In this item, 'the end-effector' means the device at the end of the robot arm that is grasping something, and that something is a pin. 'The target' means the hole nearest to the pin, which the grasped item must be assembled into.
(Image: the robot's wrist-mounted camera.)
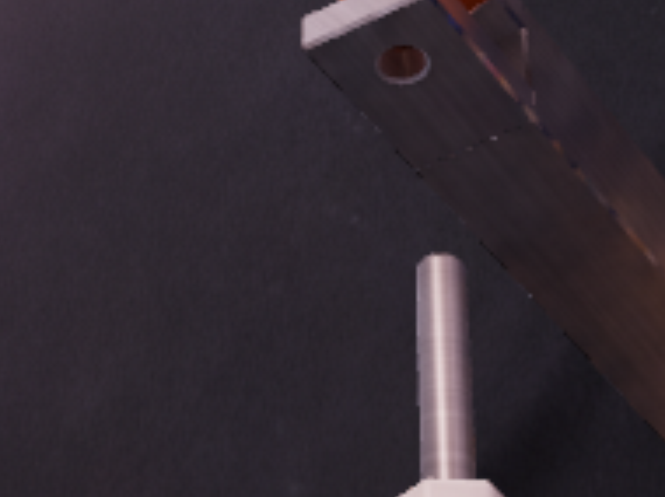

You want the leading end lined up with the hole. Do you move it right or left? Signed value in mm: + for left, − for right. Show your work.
Leading end at (440, 262), hole at (402, 64)
Gap along the axis ≈ 29.4 mm
Pushed straight in, it lands at (431, 72)
Its miss has a component of 28.7 px right
Scale that way ≈ 7.41 px/mm
Offset = 28.7 / 7.41 = 3.9 mm
So: 3.9
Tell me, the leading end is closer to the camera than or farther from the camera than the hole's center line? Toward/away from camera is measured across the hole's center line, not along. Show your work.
Leading end at (440, 262), hole at (402, 64)
Gap along the axis ≈ 29.4 mm
Pushed straight in, it lands at (431, 72)
Its miss has a component of 9.3 px farther from the camera
Scale that way ≈ 5.1 px/mm
Offset = 9.3 / 5.1 = 1.8 mm
So: farther
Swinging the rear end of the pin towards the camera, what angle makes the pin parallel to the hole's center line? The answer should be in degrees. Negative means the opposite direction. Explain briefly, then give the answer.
If it were straight, the pin would be seen about 54° from end-on
It's seen about 60° from end-on
Its rear end leans 60 - 54 = 6° farther from the camera, so its leading end points closer to the camera
So: 6
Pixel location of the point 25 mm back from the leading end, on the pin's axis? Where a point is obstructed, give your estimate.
(448, 474)
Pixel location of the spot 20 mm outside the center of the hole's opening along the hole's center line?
(406, 188)
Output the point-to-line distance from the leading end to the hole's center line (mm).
4.3 mm
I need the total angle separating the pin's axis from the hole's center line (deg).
5°
